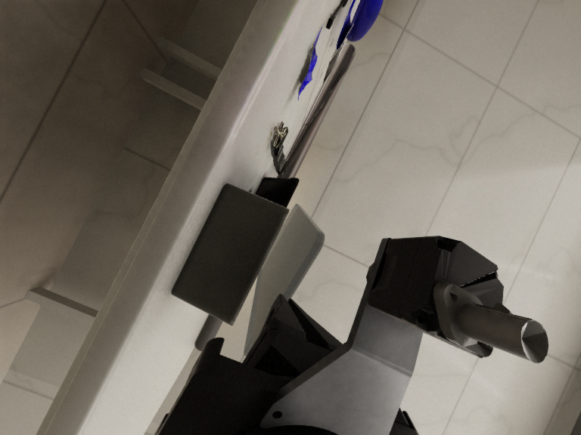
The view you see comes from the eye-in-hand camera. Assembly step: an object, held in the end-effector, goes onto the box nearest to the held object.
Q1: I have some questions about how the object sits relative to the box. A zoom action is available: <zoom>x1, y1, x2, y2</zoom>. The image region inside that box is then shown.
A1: <zoom>100, 80, 430, 410</zoom>
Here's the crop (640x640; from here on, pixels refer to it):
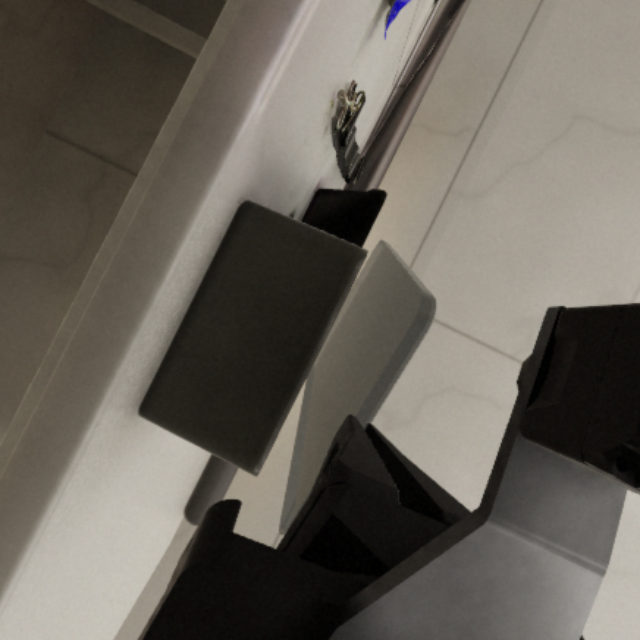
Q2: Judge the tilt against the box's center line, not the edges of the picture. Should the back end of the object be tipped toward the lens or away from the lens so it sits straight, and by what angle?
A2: Toward the lens, 5°
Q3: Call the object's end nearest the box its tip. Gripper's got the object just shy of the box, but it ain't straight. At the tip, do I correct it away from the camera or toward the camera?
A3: Away
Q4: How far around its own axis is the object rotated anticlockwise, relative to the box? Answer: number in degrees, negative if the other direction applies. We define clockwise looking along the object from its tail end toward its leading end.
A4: 9
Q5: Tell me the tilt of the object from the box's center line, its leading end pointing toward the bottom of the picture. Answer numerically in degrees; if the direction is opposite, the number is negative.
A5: -1
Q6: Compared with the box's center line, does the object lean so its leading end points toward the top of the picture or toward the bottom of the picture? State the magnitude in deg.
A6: up, 1°
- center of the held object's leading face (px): (345, 342)
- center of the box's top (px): (321, 330)
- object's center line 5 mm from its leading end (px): (351, 345)
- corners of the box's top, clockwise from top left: (355, 251), (370, 249), (252, 488), (296, 370)
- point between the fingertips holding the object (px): (354, 430)
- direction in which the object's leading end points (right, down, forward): [-0.87, -0.47, -0.16]
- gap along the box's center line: 17.9 mm
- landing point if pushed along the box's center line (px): (322, 331)
